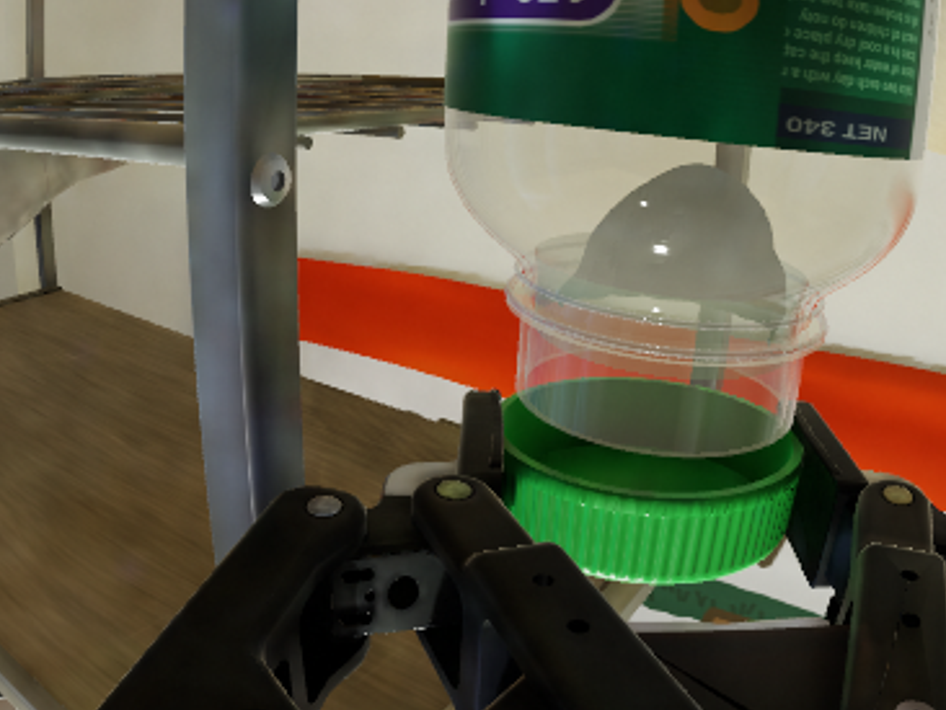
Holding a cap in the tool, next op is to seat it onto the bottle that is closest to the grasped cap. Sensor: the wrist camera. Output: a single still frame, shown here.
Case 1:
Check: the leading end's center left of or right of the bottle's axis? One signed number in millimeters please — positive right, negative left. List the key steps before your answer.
Leading end at [647, 427], bottle at [654, 395]
Gap along the axis ≈ 8.1 mm
Pushed straight on, it lands at [652, 387]
Its miss has a component of 3.0 px left
Scale that way ≈ 5.5 px/mm
Offset = 3.0 / 5.5 = 0.5 mm
Final answer: -0.5

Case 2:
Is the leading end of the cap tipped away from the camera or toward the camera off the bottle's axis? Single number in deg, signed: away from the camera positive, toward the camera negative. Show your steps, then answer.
Leading end at [647, 427]
10 mm back along its center line: [641, 475]
If it were straight, that would be at [640, 474]
The difference has a component of 1.2 px toward the camera
At about 2.41 px/mm, that's 1.2 / 2.41 = 0.5 mm
Its back end leans asin(0.5 / 10) = 3° that way, so its leading end points away from the camera
Final answer: +3

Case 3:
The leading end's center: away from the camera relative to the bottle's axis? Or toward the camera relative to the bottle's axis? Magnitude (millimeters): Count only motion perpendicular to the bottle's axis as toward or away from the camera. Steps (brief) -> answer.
Leading end at [647, 427], bottle at [654, 395]
Gap along the axis ≈ 8.1 mm
Pushed straight on, it lands at [652, 387]
Its miss has a component of 7.7 px away from the camera
Scale that way ≈ 2.06 px/mm
Offset = 7.7 / 2.06 = 3.7 mm
Final answer: away, 3.7 mm
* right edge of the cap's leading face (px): [803, 443]
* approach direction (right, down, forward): [0.04, -0.95, -0.30]
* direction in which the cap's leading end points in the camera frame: [0.03, -0.97, -0.25]
